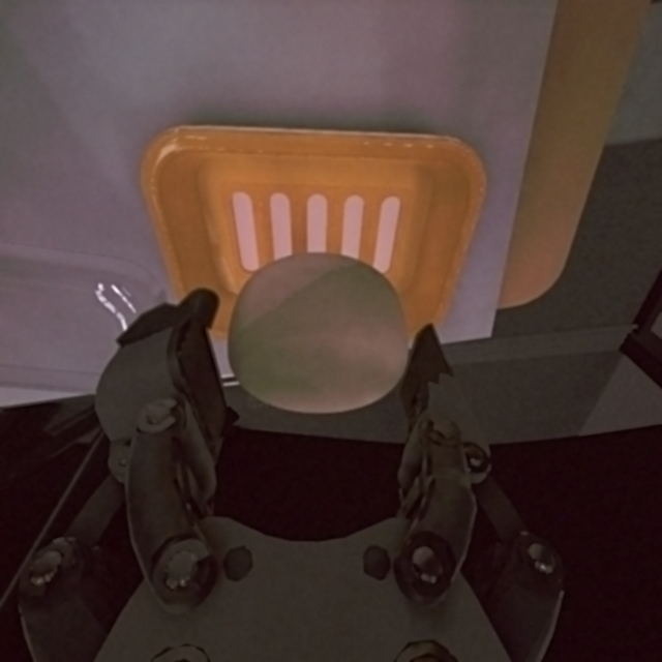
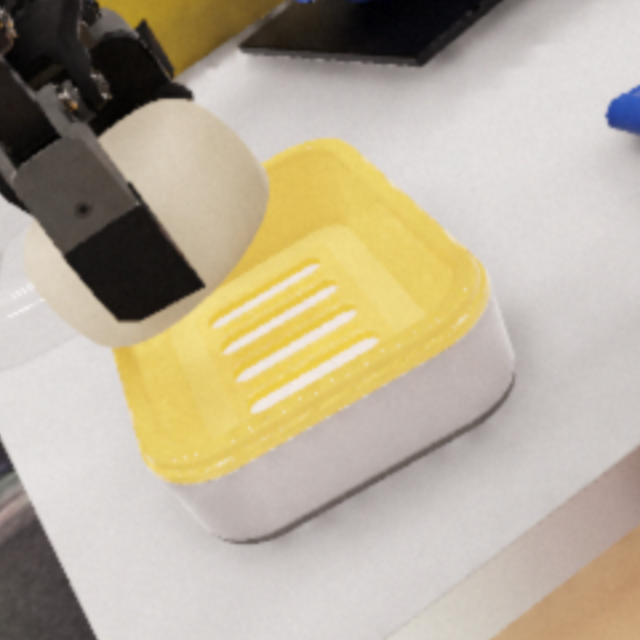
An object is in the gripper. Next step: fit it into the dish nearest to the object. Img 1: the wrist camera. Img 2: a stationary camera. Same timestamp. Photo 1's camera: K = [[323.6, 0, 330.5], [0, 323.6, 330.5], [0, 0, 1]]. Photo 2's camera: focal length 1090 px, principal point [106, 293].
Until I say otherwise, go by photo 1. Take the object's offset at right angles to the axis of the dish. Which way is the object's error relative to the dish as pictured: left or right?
Right
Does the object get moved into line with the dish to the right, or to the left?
left
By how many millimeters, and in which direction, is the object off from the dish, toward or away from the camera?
14.8 mm away from the camera
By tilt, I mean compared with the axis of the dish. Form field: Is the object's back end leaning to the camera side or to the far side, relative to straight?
The back end leans 13° to the far side.
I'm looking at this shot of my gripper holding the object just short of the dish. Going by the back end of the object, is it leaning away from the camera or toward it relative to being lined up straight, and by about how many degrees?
Away from the camera, 13°
